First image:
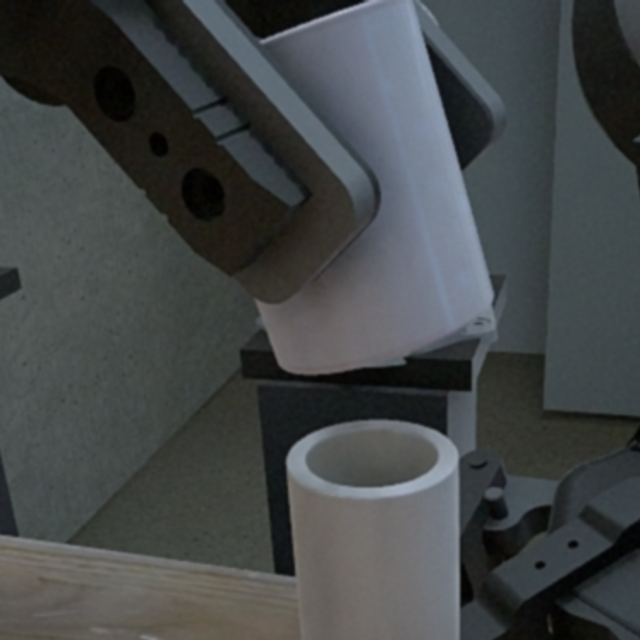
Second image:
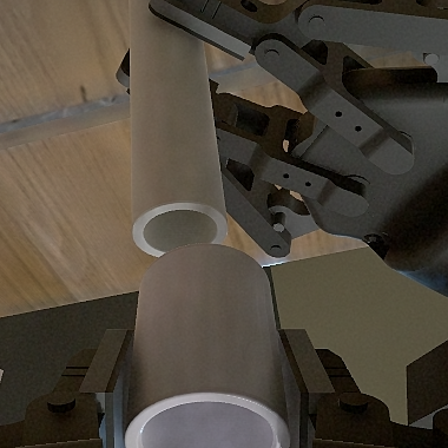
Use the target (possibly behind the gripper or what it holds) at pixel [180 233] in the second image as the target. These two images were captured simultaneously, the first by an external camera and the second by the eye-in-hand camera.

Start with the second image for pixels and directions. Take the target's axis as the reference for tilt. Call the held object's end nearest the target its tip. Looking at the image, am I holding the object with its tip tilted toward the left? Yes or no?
No
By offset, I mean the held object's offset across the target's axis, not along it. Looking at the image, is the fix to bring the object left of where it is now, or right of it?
The fix is to bring it left.
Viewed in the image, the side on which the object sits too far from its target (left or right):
Right
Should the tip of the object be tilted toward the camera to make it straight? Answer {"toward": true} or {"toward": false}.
{"toward": true}
